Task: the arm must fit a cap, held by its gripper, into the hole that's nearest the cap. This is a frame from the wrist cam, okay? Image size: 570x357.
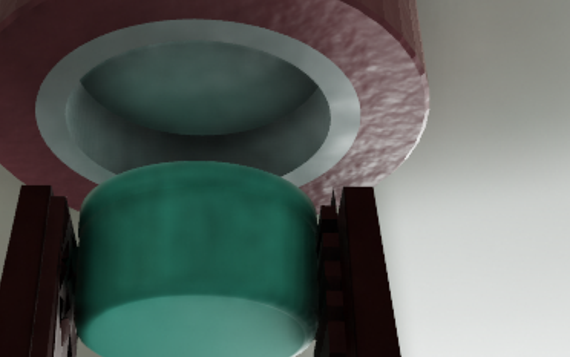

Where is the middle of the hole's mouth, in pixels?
[198, 124]
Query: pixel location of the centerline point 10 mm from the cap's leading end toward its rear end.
[197, 287]
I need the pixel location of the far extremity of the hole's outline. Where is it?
[196, 192]
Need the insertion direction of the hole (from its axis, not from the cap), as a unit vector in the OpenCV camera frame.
[0.01, -0.80, 0.60]
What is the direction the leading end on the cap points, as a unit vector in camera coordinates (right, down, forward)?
[0.00, -0.82, 0.57]
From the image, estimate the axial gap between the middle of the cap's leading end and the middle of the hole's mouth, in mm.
9
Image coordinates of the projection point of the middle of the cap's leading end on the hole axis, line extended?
[196, 179]
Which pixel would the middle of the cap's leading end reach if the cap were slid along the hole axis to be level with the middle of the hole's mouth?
[199, 167]
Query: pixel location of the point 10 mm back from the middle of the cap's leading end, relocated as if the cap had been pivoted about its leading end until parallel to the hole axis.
[196, 286]
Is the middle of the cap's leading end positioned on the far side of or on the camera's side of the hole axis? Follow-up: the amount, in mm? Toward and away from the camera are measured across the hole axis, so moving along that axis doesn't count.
11 mm to the far side
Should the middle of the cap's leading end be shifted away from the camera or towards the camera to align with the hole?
towards
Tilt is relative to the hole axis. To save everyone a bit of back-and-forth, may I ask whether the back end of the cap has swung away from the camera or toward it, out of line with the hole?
Away
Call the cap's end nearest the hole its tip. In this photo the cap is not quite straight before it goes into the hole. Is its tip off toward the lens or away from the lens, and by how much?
Toward the lens, 2°
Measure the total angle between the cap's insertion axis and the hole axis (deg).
2
